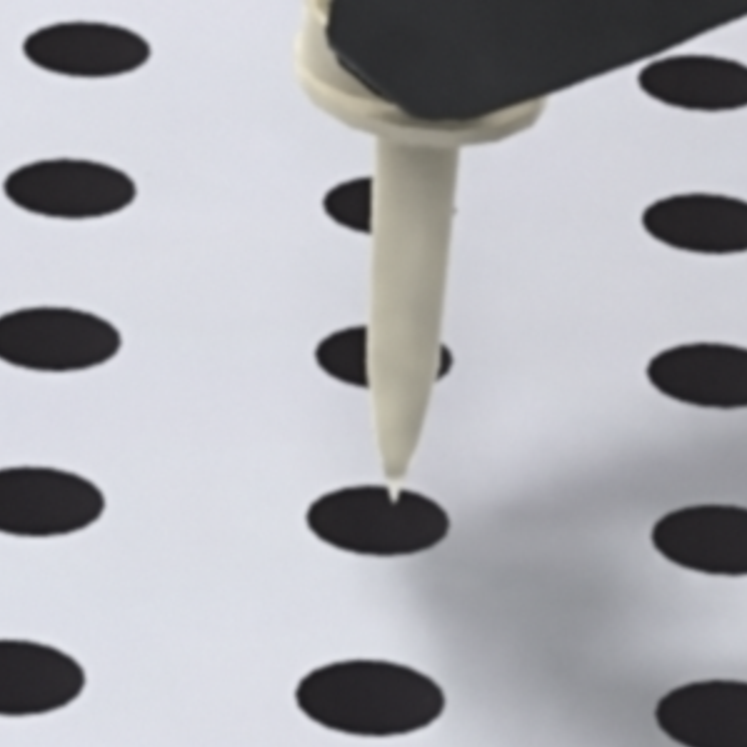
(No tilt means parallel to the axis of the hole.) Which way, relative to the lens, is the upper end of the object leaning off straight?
Away from the lens
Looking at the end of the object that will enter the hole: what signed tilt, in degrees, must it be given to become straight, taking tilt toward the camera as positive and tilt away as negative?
-3°
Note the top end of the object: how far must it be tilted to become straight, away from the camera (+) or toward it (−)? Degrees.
-3°
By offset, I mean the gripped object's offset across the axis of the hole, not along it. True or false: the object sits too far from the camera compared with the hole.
False
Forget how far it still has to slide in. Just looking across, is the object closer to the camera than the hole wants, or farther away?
closer
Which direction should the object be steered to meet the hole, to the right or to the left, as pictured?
It should be steered to the left.
